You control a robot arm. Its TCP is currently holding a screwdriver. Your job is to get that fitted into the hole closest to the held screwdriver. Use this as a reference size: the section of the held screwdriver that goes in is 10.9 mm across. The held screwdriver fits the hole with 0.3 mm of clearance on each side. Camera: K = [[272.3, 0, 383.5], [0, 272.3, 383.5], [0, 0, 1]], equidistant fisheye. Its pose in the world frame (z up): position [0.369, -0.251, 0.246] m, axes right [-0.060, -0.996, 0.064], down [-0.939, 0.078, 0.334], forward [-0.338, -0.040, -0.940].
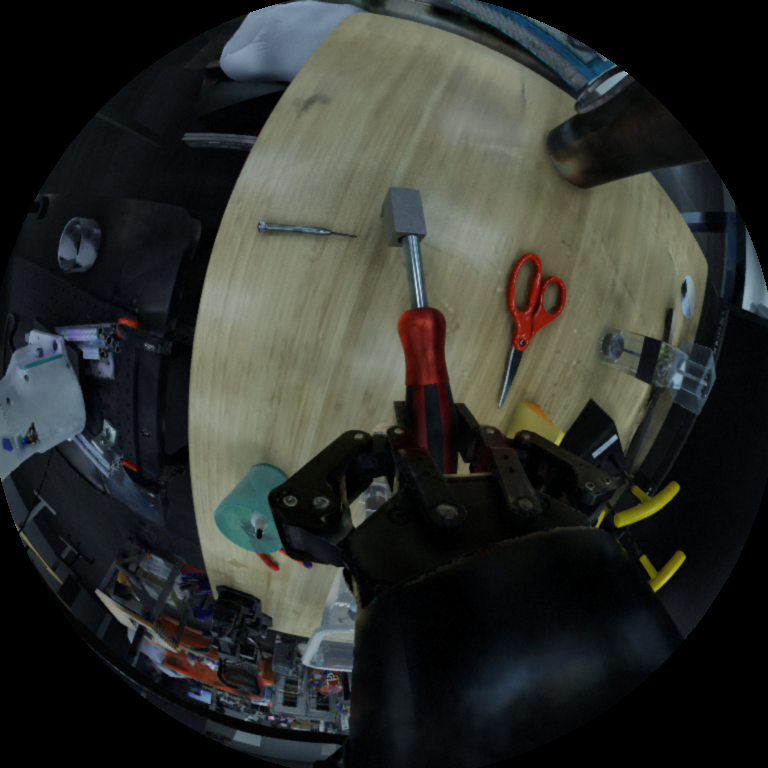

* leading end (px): (410, 238)
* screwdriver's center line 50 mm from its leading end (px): (419, 312)
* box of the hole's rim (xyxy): [397, 235, 414, 243]
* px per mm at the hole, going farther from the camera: 0.7
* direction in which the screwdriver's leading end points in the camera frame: [-0.09, -0.99, -0.04]
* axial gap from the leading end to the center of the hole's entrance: 3.4 mm
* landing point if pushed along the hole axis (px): (409, 234)

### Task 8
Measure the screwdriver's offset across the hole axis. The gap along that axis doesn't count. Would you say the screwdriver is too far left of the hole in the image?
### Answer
No

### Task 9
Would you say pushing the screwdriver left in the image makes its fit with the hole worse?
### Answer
No

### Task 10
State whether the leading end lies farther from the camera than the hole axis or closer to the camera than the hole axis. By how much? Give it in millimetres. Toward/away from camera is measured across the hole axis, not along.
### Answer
closer, 6.8 mm

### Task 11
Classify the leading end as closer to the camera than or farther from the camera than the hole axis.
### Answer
closer

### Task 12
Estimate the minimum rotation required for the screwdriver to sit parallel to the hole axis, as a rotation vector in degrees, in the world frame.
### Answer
[0, 2, -1]

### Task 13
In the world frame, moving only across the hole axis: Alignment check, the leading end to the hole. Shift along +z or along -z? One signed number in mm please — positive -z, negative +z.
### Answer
6.9

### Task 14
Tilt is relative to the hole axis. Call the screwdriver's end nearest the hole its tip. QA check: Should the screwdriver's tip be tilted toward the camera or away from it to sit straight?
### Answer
The tip should be tilted 2° away from the camera.

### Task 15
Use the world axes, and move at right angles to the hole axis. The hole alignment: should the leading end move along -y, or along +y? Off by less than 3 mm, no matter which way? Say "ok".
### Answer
ok

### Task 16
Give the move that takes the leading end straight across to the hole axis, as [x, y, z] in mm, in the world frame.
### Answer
[-2.4, 1.7, -6.9]
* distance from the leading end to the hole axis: 7.5 mm
